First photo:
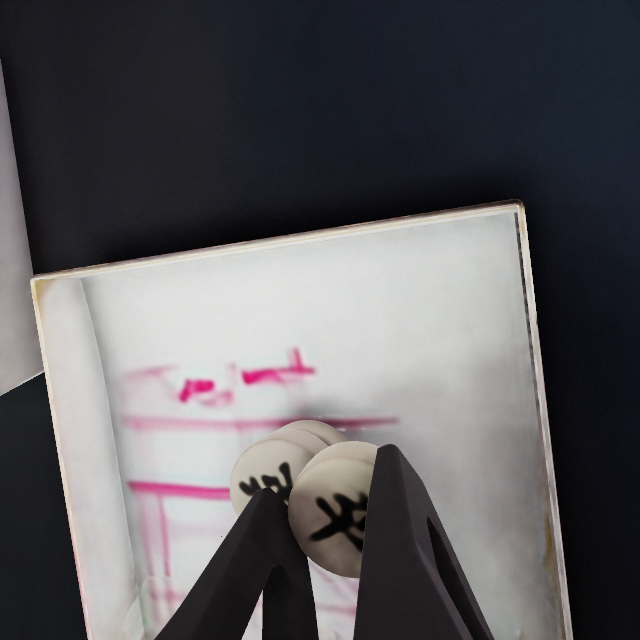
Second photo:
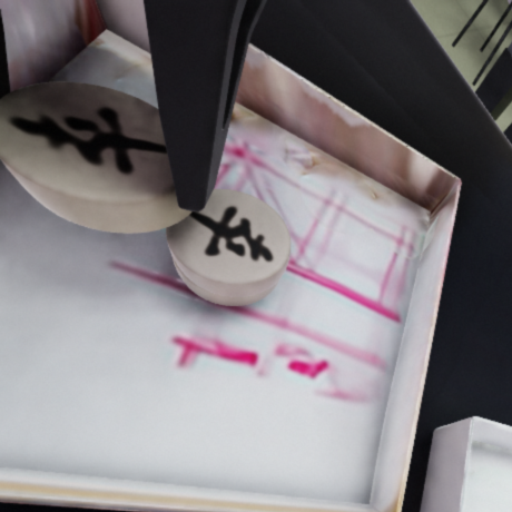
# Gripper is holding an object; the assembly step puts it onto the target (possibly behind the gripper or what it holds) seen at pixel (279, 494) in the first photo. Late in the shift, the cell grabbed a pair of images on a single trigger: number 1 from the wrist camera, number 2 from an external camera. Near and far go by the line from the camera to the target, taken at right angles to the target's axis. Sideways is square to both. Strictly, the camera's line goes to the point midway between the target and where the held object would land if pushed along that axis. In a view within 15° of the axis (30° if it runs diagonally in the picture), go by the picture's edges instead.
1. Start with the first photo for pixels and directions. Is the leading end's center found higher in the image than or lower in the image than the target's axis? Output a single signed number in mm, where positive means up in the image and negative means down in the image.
+3
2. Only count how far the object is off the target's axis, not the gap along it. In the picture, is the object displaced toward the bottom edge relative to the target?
No
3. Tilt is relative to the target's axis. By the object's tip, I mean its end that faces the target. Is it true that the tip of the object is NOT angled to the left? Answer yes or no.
no
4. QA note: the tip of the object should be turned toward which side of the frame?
Right
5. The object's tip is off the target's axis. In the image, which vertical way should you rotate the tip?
Down
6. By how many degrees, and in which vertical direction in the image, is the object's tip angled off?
4.2° up
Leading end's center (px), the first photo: [359, 497]
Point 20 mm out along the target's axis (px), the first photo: [245, 529]
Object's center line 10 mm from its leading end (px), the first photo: [349, 519]
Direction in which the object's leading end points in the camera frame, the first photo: [0.26, -0.17, 0.95]
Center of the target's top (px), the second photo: [233, 234]
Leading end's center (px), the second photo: [122, 180]
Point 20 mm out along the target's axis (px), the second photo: [228, 182]
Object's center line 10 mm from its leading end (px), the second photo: [103, 140]
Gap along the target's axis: 5 mm
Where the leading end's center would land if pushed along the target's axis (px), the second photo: [130, 194]
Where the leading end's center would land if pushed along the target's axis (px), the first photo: [363, 490]
